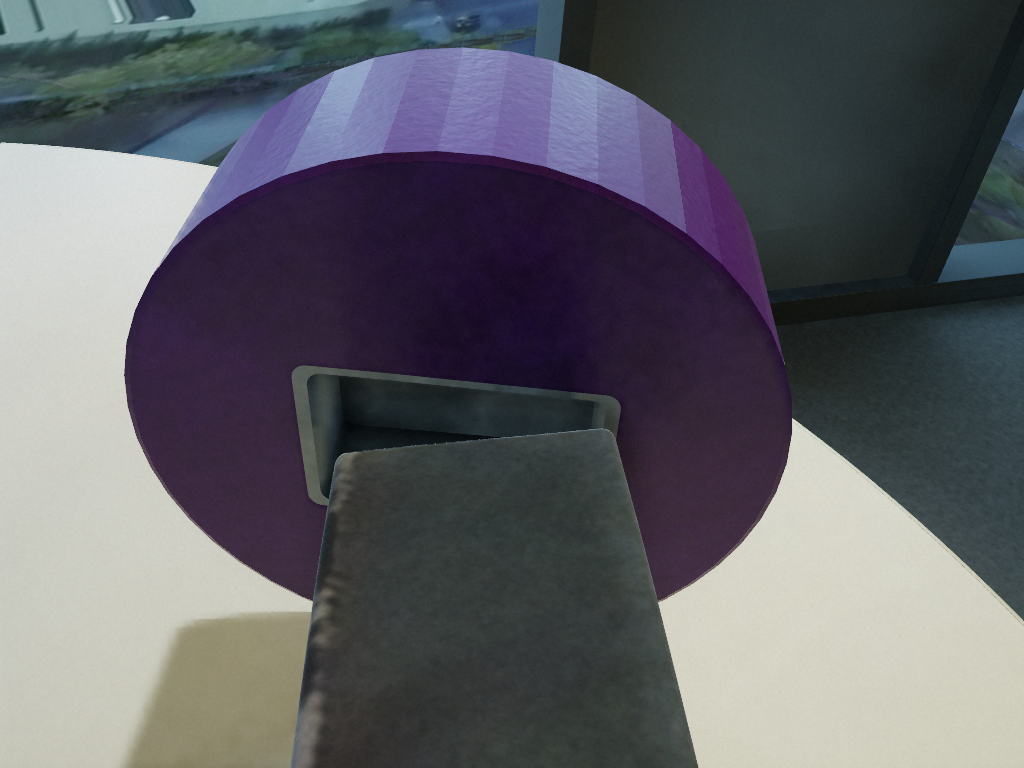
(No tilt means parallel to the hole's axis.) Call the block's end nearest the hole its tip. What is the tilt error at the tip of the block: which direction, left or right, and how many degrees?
Left, 6°
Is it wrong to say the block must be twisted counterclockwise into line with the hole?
Yes
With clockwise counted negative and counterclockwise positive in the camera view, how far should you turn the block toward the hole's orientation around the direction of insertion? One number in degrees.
-9°
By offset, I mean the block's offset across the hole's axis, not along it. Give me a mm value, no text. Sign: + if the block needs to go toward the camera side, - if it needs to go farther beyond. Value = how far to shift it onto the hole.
-2.8
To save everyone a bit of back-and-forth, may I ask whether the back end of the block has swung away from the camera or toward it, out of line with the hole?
Toward
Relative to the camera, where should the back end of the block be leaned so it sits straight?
Away from the camera
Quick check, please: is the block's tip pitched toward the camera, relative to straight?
No
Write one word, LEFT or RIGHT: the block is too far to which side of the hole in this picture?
RIGHT
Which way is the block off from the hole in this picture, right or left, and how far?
Right, 6.0 mm
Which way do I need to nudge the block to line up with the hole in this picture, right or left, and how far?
Left, 6.0 mm
